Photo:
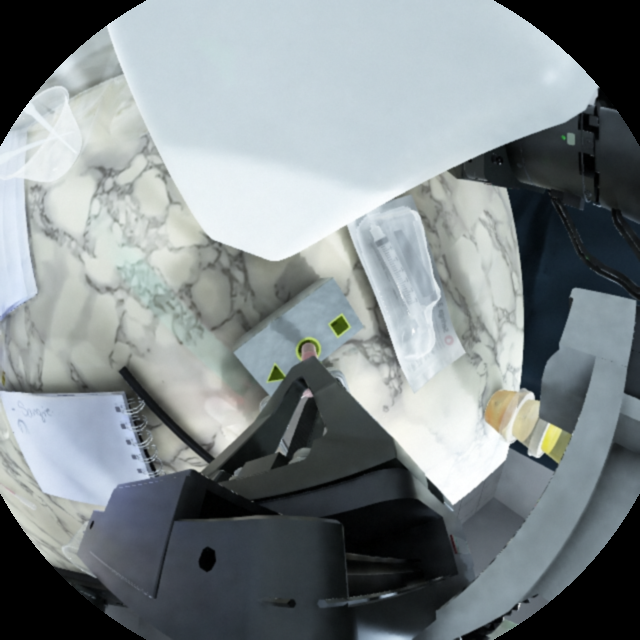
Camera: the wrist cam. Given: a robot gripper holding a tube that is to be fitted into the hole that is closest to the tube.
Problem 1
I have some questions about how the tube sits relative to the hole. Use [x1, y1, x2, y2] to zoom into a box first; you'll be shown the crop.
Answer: [270, 290, 370, 390]
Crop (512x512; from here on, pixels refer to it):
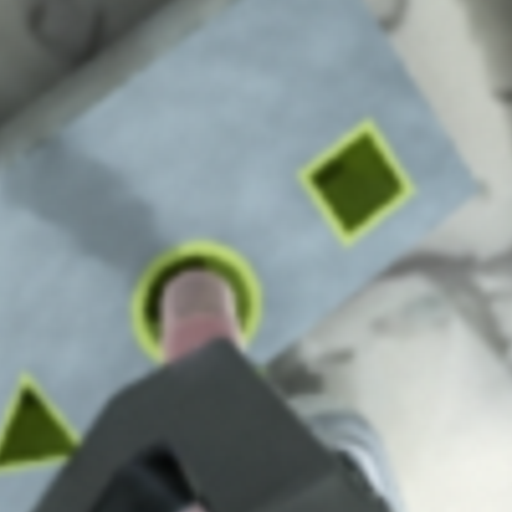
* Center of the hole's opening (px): (197, 308)
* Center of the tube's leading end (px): (197, 300)
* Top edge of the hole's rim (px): (197, 253)
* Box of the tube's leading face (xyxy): [162, 269, 232, 329]
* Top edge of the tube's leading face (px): (197, 269)
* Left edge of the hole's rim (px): (143, 312)
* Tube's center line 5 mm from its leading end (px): (200, 324)
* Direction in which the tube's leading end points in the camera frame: [-0.09, -0.43, 0.90]
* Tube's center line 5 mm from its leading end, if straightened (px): (210, 311)
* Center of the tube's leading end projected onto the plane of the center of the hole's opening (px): (190, 294)
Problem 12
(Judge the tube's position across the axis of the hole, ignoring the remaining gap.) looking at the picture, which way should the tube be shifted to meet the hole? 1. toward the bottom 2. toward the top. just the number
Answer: 1
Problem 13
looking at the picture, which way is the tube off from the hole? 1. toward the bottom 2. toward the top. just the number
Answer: 2
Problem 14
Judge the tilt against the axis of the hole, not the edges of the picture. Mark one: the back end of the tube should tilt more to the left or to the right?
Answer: right
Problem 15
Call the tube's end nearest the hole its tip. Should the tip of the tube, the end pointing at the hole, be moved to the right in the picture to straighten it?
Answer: No
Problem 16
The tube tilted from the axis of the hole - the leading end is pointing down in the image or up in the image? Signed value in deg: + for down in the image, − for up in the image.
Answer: -18
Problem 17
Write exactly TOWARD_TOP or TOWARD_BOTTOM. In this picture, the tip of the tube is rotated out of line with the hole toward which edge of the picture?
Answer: TOWARD_TOP
